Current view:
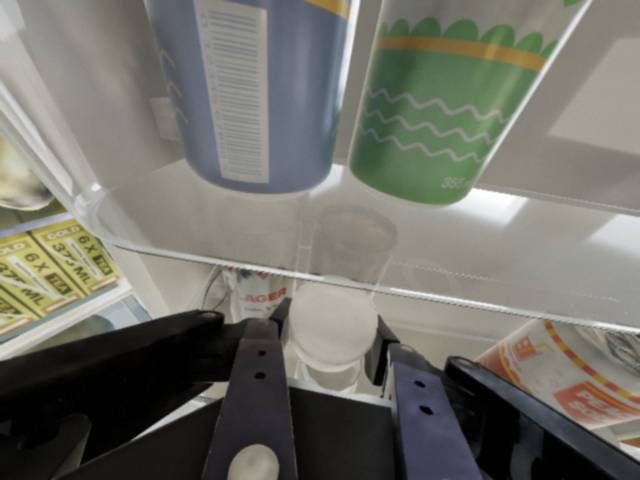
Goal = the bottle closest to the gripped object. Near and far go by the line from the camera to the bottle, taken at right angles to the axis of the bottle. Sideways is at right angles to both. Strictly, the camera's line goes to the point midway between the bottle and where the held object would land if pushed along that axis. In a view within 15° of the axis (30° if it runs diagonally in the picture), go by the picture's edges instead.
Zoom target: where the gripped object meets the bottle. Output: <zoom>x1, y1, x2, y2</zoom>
<zoom>220, 210, 400, 390</zoom>
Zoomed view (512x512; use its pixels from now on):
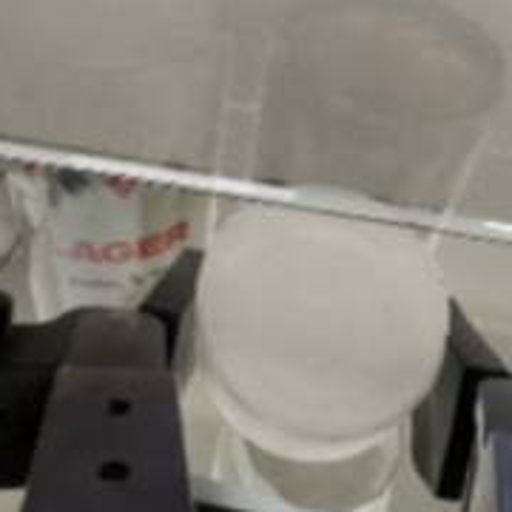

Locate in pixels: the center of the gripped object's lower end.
(311, 328)

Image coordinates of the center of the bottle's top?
(323, 414)

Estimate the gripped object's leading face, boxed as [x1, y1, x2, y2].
[195, 224, 423, 462]

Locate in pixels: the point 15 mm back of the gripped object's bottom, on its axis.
(321, 301)

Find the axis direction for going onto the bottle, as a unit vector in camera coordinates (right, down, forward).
[-0.15, 0.78, 0.61]

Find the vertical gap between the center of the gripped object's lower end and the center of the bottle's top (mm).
31.2 mm

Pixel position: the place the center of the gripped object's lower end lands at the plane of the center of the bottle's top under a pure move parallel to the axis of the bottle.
(287, 401)

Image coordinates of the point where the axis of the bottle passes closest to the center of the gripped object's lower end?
(353, 343)

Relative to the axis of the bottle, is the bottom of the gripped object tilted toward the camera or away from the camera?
Away

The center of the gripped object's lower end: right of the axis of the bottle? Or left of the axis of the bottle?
Left

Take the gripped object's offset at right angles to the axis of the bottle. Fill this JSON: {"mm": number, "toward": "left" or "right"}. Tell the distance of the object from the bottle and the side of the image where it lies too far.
{"mm": 8.4, "toward": "left"}
